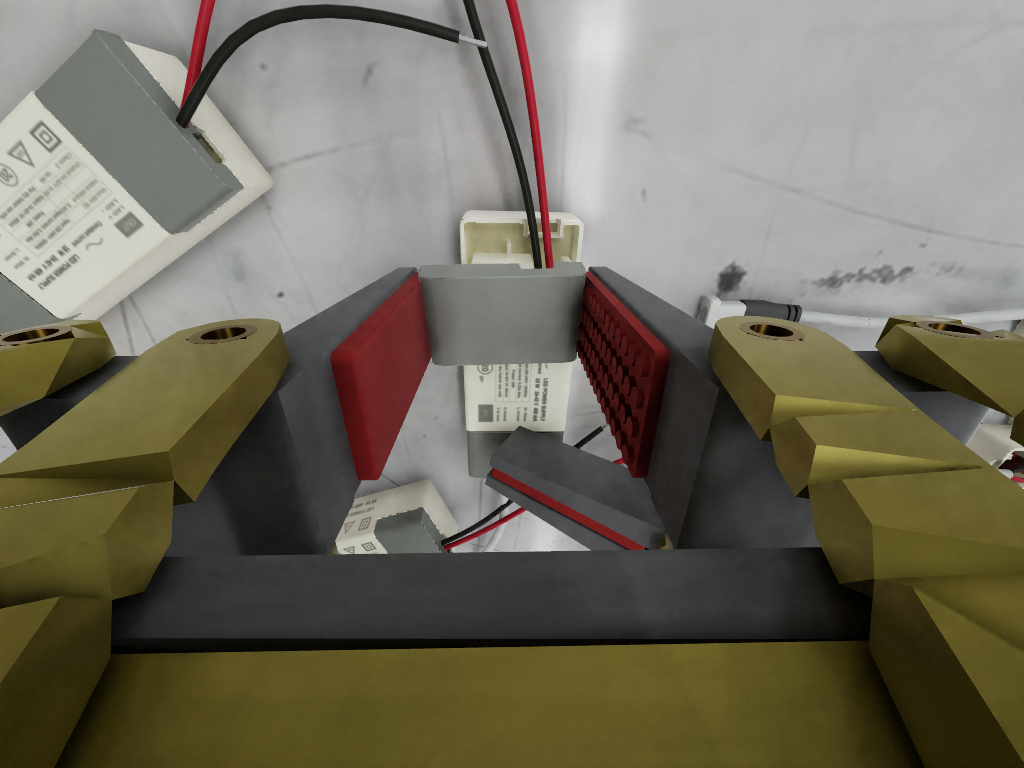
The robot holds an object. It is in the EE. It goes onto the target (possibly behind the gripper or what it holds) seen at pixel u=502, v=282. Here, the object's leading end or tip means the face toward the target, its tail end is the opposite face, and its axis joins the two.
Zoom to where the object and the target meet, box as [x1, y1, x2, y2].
[430, 180, 640, 390]
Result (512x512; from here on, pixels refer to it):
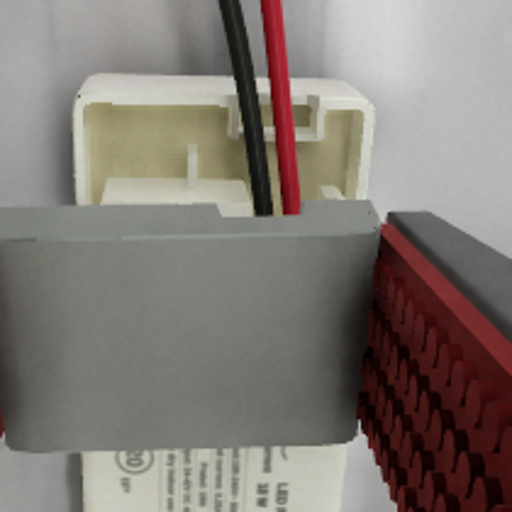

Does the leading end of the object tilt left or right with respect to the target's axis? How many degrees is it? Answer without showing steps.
0°

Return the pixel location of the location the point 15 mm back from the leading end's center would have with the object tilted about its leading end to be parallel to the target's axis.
[179, 335]

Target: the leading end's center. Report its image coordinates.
[177, 289]

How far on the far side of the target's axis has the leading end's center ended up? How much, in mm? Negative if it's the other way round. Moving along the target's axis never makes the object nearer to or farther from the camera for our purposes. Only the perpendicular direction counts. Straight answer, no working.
-0.4

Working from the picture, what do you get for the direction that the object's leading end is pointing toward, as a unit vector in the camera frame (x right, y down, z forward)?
[-0.03, -0.62, 0.79]

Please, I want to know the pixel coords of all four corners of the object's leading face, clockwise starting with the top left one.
[13, 201], [336, 194], [322, 366], [36, 373]

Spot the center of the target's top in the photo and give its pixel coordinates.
[175, 249]

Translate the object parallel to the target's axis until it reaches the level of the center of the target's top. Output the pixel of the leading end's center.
[176, 246]

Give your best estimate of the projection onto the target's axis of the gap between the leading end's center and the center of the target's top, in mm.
18.2 mm

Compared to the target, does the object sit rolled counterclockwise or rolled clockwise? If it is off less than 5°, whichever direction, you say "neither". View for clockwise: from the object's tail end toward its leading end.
neither

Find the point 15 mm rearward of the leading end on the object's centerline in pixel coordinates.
[179, 352]

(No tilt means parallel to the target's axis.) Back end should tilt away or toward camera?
toward

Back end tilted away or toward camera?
away
